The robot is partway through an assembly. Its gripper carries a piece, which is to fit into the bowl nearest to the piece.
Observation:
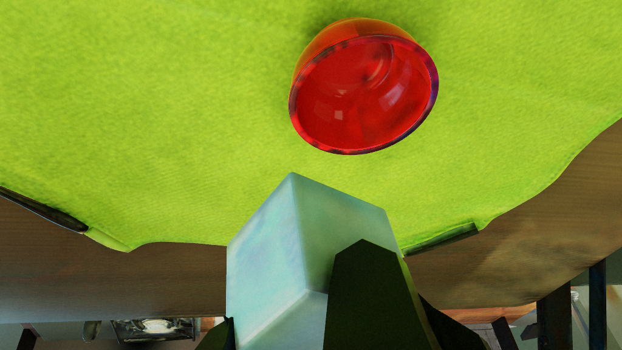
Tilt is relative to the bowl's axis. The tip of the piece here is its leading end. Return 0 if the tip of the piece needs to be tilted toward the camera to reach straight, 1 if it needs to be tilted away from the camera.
0
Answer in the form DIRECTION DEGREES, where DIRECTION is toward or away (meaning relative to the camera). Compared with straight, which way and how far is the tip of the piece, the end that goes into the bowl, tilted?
away 5
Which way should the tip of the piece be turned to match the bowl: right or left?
Right
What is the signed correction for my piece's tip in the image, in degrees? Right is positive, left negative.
3°
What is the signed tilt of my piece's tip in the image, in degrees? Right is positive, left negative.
-3°
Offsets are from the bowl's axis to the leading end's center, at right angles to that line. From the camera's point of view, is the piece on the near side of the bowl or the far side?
The near side.
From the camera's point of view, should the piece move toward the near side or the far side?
Toward the far side.
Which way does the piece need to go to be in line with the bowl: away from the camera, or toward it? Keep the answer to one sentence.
It needs to go away from the camera.
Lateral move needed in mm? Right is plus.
20 mm
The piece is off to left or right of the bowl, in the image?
Left
